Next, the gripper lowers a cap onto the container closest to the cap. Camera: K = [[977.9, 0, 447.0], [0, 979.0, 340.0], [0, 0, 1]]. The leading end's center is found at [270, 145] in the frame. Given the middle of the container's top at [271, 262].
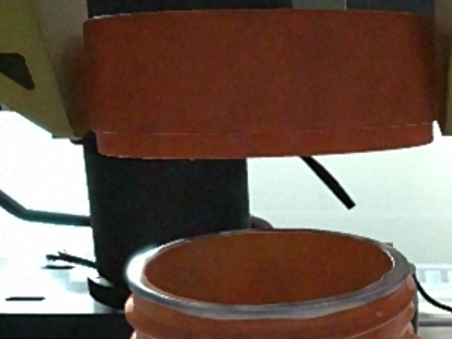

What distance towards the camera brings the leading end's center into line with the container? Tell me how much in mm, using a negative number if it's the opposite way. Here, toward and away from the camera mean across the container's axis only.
10.0

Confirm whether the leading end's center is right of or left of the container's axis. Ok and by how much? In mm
Right, 0.7 mm

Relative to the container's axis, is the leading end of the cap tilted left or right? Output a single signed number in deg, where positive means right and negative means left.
1.1

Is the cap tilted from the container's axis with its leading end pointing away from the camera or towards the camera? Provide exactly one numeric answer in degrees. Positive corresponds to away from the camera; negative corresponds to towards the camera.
-6.9

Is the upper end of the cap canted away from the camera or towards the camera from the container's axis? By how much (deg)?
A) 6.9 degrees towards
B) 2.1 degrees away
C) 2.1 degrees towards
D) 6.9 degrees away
D

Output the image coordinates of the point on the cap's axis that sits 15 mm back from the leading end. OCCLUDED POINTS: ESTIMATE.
[263, 42]

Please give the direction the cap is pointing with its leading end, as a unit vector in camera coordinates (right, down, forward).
[0.02, 0.97, 0.26]

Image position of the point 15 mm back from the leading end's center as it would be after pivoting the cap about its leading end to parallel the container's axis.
[265, 43]

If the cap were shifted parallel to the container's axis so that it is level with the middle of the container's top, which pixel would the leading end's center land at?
[275, 244]
